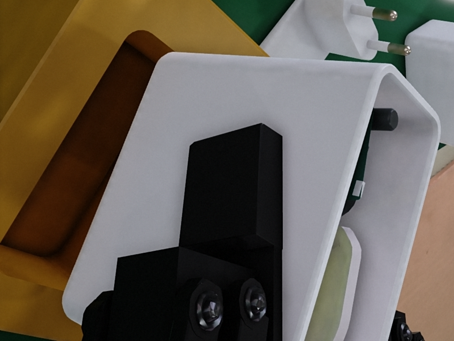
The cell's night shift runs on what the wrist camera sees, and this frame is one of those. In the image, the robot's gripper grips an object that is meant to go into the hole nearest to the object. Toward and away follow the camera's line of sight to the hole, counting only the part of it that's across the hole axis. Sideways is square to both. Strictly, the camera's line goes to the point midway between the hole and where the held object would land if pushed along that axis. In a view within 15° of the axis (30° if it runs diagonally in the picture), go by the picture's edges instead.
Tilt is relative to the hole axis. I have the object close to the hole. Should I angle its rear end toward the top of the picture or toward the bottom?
Bottom

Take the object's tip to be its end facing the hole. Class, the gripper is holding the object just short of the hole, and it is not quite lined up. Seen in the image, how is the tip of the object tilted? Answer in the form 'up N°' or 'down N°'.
down 9°

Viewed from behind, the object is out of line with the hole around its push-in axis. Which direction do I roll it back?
Clockwise
